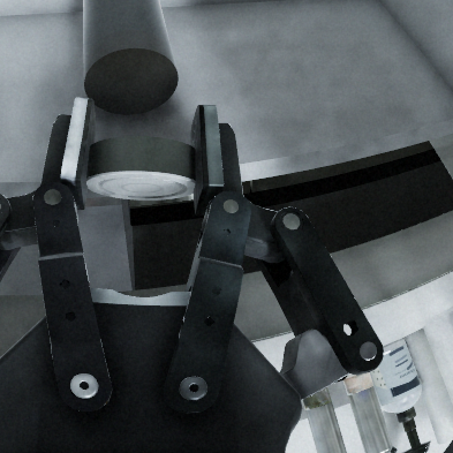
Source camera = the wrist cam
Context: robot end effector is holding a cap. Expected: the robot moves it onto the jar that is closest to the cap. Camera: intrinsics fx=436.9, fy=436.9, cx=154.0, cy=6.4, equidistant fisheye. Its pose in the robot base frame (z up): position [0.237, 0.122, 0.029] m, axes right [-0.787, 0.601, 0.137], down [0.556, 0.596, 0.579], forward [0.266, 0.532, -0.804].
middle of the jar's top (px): x=131, y=84
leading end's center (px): x=142, y=155
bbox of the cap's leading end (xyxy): [87, 136, 198, 170]
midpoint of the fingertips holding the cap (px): x=144, y=111
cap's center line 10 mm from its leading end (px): x=142, y=181
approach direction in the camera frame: [-0.14, -0.58, 0.80]
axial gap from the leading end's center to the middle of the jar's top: 37.2 mm
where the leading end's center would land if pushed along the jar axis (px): x=132, y=83
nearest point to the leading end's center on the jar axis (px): x=141, y=155

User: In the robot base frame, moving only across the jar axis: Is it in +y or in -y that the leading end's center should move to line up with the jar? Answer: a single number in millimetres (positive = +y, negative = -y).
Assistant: -0.2

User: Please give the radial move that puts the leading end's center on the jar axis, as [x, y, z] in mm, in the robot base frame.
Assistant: [0.3, -0.2, 0.0]

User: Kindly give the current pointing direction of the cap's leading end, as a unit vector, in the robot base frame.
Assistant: [-0.30, -0.14, -0.94]

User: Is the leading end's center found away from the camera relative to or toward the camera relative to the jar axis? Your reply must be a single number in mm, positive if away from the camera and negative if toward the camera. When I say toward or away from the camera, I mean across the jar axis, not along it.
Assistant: 0.0

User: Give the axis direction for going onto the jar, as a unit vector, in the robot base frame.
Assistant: [0.00, 0.00, -1.00]

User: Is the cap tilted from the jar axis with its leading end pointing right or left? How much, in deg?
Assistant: right, 10°

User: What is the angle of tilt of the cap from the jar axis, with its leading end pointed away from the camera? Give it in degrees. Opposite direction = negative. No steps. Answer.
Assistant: -17
